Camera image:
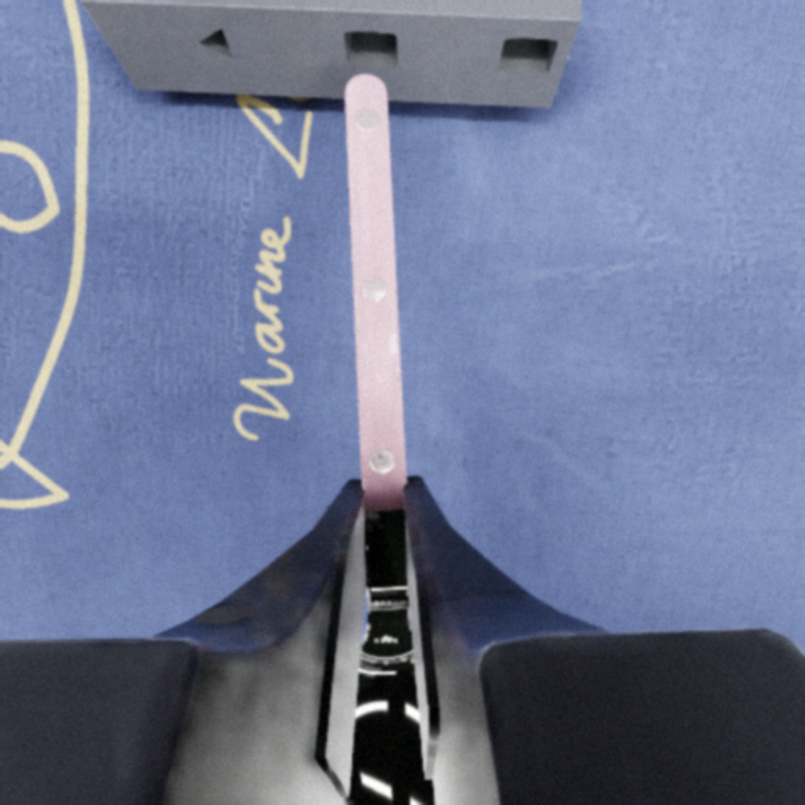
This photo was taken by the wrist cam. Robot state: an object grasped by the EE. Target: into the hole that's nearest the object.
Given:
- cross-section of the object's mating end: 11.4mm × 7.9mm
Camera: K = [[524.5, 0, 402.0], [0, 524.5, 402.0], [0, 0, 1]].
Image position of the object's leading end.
[365, 82]

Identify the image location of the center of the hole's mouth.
[371, 49]

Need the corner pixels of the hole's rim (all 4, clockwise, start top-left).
[343, 30], [396, 32], [397, 67], [348, 65]

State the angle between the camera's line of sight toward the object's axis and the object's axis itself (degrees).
55

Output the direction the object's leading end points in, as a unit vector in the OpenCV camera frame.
[-0.05, -1.00, 0.06]

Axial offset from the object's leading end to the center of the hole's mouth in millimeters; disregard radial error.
19.4 mm

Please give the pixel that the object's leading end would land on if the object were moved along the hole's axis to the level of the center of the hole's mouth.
[370, 24]

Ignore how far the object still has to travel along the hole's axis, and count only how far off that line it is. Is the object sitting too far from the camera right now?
No

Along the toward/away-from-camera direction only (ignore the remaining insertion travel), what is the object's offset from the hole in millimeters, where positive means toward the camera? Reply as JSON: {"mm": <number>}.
{"mm": 8.4}

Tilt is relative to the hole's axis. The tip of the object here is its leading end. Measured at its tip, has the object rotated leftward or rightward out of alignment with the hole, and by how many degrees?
Leftward, 7°

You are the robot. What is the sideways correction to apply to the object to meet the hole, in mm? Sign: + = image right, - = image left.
+1.0 mm

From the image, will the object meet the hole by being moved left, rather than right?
No

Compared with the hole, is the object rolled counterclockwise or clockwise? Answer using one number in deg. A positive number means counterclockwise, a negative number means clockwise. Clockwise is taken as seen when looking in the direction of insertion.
-6

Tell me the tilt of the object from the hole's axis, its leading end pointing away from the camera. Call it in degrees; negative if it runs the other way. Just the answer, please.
-8

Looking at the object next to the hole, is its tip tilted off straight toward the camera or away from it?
Its tip is tilted off toward the camera.

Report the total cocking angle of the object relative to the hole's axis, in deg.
11
